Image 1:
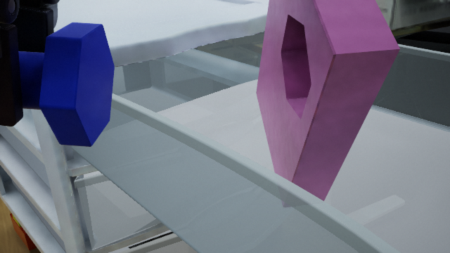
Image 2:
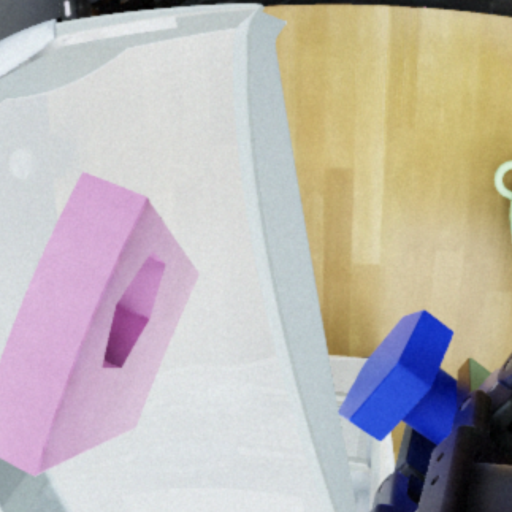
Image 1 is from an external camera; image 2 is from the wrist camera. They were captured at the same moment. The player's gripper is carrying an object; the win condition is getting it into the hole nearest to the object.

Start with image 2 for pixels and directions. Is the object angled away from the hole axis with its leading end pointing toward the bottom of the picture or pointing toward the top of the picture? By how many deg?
up, 12°
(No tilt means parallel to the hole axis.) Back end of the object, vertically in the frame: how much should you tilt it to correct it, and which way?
12°, up
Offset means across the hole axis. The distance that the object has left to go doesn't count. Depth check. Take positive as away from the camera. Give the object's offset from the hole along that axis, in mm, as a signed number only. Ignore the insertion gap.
-17.1
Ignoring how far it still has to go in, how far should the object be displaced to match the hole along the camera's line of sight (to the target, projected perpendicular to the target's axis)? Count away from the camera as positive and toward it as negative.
+17.1 mm
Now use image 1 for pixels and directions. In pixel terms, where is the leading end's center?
(97, 84)
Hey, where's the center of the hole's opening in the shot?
(294, 66)
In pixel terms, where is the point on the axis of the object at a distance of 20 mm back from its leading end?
(47, 81)
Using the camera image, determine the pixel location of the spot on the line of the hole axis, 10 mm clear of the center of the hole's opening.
(273, 68)
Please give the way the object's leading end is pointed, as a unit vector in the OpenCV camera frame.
[1.00, 0.06, -0.02]
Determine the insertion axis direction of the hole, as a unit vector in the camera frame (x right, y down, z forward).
[0.99, -0.10, 0.11]
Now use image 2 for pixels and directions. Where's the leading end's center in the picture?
(378, 363)
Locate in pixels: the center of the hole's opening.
(135, 312)
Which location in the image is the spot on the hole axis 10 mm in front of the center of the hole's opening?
(158, 323)
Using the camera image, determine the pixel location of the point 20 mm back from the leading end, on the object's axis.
(424, 396)
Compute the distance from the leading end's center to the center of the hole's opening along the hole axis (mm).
87.5 mm
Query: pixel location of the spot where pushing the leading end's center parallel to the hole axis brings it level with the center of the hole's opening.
(142, 261)
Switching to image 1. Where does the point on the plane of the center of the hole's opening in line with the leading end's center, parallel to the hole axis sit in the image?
(310, 66)
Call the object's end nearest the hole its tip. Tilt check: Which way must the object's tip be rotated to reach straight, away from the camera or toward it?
The tip must be rotated 9° away from the camera.
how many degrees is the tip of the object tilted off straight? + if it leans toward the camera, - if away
+9°
